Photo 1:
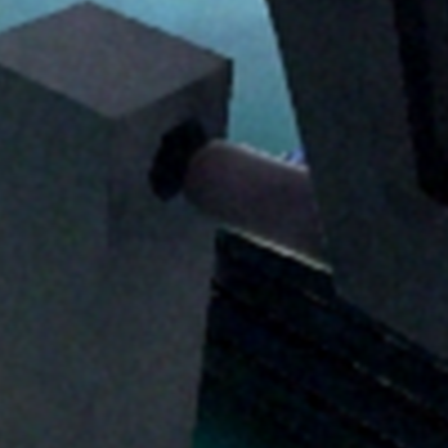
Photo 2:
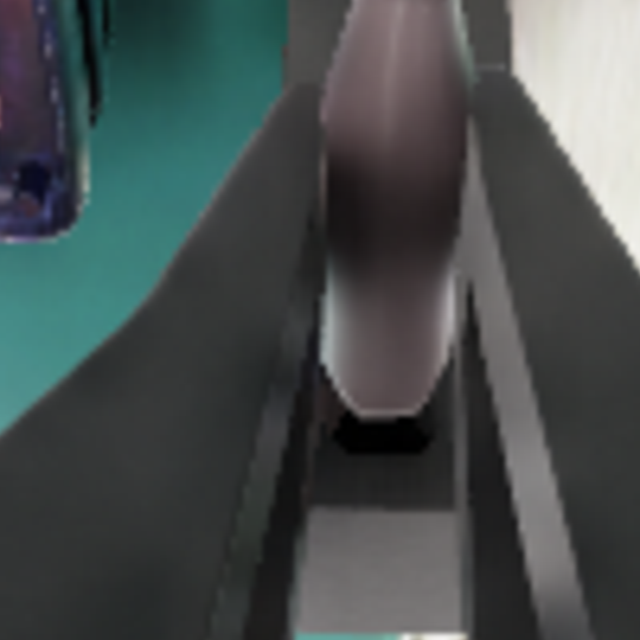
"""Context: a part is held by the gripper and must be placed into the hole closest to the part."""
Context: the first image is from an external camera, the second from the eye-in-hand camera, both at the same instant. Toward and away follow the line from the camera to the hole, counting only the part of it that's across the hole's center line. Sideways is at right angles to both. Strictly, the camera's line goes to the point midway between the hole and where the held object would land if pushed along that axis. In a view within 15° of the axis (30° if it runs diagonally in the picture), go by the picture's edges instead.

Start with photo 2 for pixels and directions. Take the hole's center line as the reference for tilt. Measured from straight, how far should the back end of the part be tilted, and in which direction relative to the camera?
6°, away from the camera

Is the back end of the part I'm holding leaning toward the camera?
Yes.

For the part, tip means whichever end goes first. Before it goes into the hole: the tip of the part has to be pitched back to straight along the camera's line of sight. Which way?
Toward the lens
